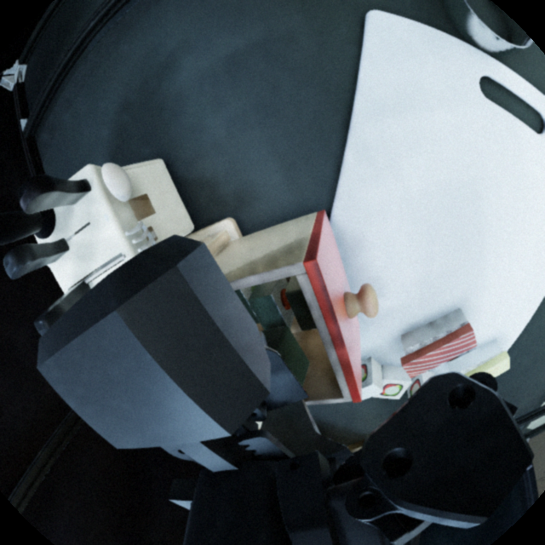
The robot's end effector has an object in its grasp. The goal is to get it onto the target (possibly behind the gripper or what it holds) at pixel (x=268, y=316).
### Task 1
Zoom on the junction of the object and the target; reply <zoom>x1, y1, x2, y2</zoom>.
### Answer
<zoom>240, 280, 350, 390</zoom>
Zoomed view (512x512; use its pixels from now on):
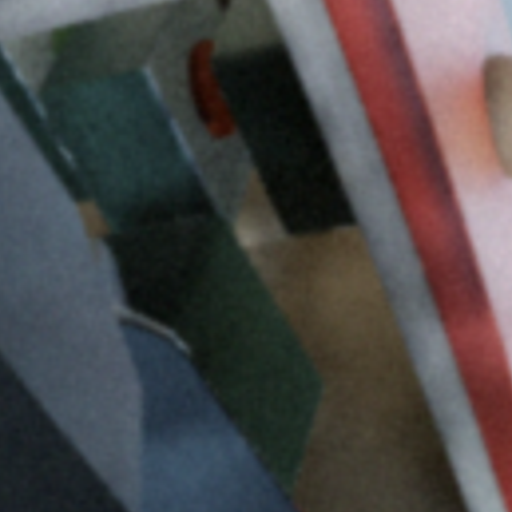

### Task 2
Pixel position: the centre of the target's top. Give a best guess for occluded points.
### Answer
[134, 171]

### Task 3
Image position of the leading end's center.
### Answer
[173, 316]

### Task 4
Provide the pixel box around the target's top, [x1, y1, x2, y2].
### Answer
[31, 68, 233, 259]

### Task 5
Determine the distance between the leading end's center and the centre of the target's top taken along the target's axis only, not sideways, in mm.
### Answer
25.9

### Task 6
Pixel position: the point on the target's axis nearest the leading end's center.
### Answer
[89, 277]

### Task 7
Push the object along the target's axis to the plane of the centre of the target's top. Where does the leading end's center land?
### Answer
[209, 206]

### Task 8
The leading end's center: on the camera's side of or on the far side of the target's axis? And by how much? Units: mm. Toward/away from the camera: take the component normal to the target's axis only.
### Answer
1.7 mm to the far side

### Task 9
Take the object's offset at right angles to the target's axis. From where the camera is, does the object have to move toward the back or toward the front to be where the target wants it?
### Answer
front

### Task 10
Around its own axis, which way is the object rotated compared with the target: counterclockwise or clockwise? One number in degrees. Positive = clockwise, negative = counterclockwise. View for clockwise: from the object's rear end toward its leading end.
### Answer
-5

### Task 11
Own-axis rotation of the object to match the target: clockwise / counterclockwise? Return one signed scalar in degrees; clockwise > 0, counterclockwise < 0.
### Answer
5

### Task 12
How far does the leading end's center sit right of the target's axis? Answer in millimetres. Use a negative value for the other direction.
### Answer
13.8

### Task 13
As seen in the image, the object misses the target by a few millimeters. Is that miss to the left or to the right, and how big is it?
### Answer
To the right, 13.8 mm

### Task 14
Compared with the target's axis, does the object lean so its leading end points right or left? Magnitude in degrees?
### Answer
5° right

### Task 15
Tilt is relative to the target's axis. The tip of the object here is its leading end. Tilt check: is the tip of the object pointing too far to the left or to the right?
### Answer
right
